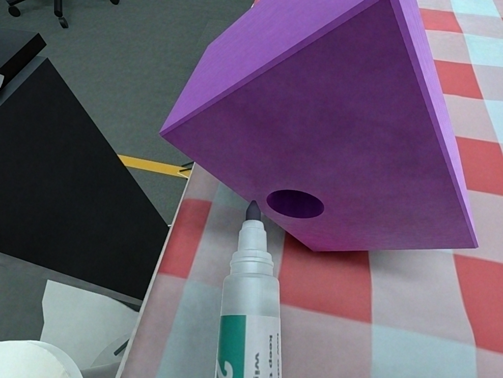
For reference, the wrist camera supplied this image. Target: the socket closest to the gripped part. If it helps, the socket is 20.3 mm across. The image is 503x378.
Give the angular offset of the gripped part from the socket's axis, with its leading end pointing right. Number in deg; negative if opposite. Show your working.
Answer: Leading end at (253, 200)
30 mm back along its center line: (250, 293)
If it were straight, that would be at (229, 290)
The difference has a component of 21.4 px right
At about 3.49 px/mm, that's 21.4 / 3.49 = 6.1 mm
Its tail end leans asin(6.1 / 30) = 12° that way, so its leading end points left
=> -12

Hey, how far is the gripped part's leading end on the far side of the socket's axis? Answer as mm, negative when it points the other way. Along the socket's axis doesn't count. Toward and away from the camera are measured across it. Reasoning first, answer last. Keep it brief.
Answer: Leading end at (253, 200), socket at (294, 205)
Gap along the axis ≈ 2.8 mm
Pushed straight in, it lands at (255, 193)
Its miss has a component of 2.6 px towards the camera
Scale that way ≈ 1.35 px/mm
Offset = 2.6 / 1.35 = 1.9 mm
=> -1.9
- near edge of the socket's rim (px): (299, 191)
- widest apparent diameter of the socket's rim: 59 px
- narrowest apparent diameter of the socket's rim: 27 px
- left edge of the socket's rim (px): (266, 198)
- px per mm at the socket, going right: 2.9
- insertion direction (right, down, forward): [0.24, -0.84, 0.49]
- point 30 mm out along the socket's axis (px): (278, 294)
